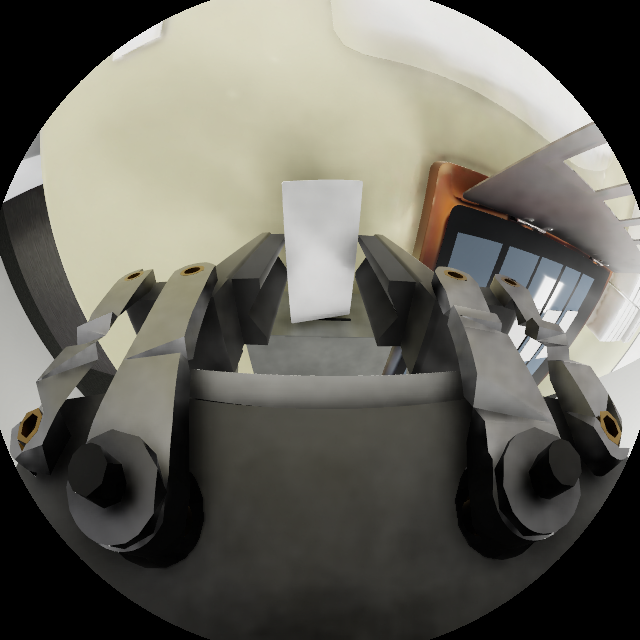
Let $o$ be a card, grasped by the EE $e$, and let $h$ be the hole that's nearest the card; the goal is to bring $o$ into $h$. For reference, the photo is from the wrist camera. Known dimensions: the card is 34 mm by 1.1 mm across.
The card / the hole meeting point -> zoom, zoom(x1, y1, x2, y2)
zoom(230, 130, 440, 340)
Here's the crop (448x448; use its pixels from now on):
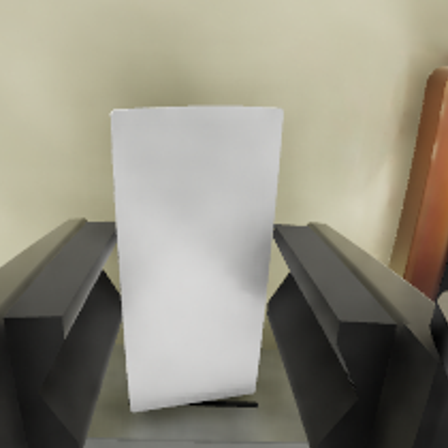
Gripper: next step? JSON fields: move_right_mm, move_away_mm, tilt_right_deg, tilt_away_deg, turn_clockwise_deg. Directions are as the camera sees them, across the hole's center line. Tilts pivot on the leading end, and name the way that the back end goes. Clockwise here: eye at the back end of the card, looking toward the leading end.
{"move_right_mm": -0.1, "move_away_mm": 1.5, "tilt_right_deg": 1, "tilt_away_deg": 2, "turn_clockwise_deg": 14}
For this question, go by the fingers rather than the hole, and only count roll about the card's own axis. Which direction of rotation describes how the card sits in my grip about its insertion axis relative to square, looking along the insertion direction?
Counterclockwise
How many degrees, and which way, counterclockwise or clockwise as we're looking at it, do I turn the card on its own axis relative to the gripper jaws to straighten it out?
14 degrees clockwise
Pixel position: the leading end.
[194, 401]
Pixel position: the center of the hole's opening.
[193, 403]
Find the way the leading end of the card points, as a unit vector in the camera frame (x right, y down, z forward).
[-0.01, 0.75, 0.66]
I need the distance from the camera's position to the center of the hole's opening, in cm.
13.4 cm
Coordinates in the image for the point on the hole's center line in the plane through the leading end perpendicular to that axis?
[193, 397]
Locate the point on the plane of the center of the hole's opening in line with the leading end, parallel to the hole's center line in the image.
[193, 406]
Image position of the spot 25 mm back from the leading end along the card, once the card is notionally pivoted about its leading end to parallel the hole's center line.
[198, 319]
